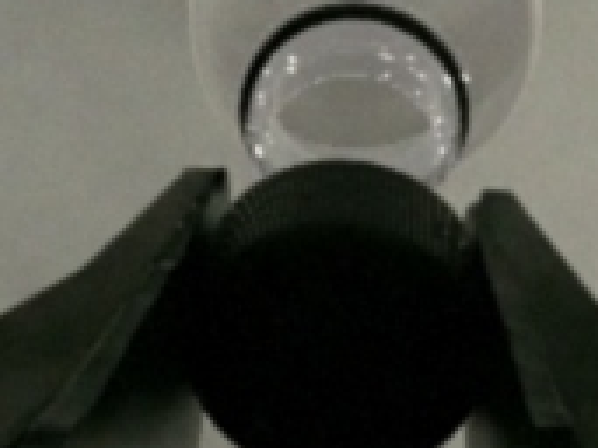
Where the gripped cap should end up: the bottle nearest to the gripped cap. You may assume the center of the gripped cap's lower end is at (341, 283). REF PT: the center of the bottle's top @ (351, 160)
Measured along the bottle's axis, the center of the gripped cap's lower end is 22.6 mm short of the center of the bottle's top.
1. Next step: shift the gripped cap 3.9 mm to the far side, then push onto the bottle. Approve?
Not yet. That move goes the wrong way. Move the gripped cap 3.9 mm to the near side. Then slide it straight on.
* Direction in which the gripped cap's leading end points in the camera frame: [0.03, -0.34, 0.94]
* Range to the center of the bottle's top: 15.8 cm
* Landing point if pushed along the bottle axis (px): (348, 189)
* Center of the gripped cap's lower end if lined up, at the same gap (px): (345, 251)
